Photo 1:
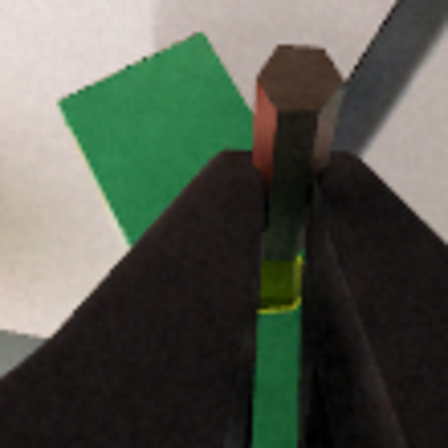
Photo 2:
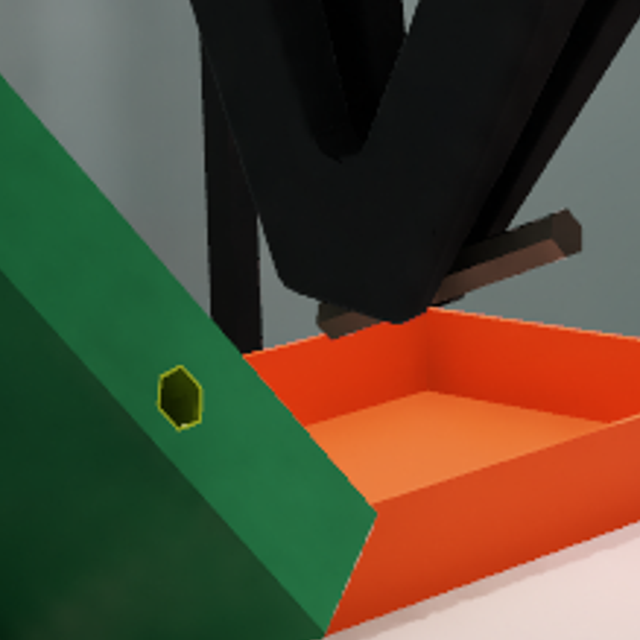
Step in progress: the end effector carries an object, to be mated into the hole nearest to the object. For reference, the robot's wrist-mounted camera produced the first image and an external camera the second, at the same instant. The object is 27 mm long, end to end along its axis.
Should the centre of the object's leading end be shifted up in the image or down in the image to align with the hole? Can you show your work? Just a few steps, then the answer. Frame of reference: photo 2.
Leading end at (331, 319), hole at (181, 398)
Gap along the axis ≈ 21.0 mm
Pushed straight in, it lands at (172, 378)
Its miss has a component of 22.6 px up in the image
Scale that way ≈ 10.04 px/mm
Offset = 22.6 / 10.04 = 2.3 mm
=> down
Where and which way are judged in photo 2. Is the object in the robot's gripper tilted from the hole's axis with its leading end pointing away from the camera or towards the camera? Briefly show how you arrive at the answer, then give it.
If it were straight, the object would be seen about 53° from end-on
It's seen about 51° from end-on
Its tail end leans 53 - 51 = 2° towards the camera, so its leading end points away from the camera
=> away
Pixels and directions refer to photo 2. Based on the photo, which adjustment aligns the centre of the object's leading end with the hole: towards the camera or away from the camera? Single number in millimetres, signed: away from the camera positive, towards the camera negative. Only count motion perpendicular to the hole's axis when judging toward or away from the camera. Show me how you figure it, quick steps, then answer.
Photo 2: leading end at (331, 319), hole at (181, 398)
Photo 1: leading end at (279, 237), hole at (275, 281)
Let g be the gap along the axis, d the offset away from photo 2's camera, and s the offset downward in photo 2
s ≈ -2.3 mm
In photo 2 it looks 15.7 mm out along the axis: 0.75 g + 0.66 d = 15.7
In photo 1 it looks 0.2 mm across the axis (right is positive): -1.0 d = 0.2
Solving: g = 21.1 mm, d = -0.2 mm
=> 0.2
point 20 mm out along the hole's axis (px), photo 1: (277, 213)
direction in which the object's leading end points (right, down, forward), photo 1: [-0.01, 0.49, 0.87]
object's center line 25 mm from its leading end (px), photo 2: (548, 241)
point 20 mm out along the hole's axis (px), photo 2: (333, 344)
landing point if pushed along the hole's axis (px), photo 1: (277, 303)
